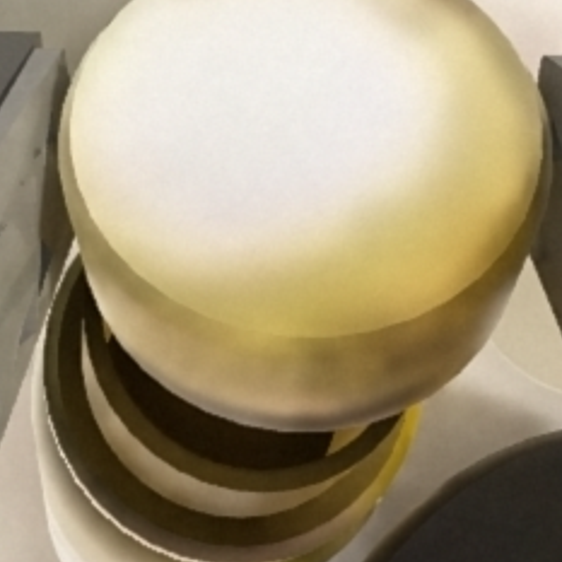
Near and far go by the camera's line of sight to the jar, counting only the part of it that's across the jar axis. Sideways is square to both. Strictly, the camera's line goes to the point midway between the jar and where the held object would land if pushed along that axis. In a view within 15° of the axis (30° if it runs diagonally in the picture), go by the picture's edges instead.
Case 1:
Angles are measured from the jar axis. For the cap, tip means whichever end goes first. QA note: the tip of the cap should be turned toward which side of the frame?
Left
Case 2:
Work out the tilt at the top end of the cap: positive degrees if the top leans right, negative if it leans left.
-10°
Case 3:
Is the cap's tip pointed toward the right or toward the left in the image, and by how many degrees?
Toward the right, 10°
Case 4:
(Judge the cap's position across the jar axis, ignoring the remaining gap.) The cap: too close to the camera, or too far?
Too far
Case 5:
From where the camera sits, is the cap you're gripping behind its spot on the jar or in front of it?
Behind
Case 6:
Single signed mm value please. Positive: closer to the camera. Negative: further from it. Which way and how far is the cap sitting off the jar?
-5.4
